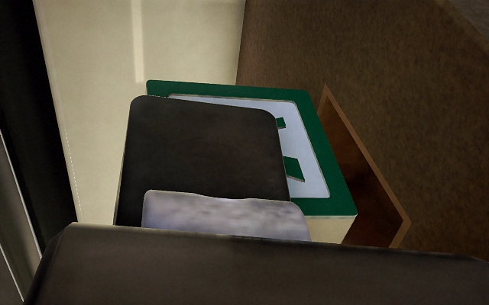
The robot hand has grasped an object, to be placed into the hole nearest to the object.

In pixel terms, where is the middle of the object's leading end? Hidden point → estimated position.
(304, 203)
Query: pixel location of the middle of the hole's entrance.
(340, 203)
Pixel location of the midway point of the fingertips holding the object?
(188, 194)
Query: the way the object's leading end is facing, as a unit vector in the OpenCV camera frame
[0.96, 0.03, 0.28]
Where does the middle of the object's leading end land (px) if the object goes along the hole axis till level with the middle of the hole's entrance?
(355, 193)
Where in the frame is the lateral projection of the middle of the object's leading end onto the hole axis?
(293, 214)
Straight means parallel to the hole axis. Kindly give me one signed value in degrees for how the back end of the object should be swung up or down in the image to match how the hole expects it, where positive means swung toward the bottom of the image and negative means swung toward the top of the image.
+10.9°
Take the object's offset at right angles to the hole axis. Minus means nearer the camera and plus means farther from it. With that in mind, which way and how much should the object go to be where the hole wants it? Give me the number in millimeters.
+7.1 mm
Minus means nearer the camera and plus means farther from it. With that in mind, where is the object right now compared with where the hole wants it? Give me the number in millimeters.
-7.1 mm
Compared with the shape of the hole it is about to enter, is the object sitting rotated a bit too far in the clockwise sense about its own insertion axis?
No
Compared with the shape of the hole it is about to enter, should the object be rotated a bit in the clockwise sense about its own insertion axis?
Yes
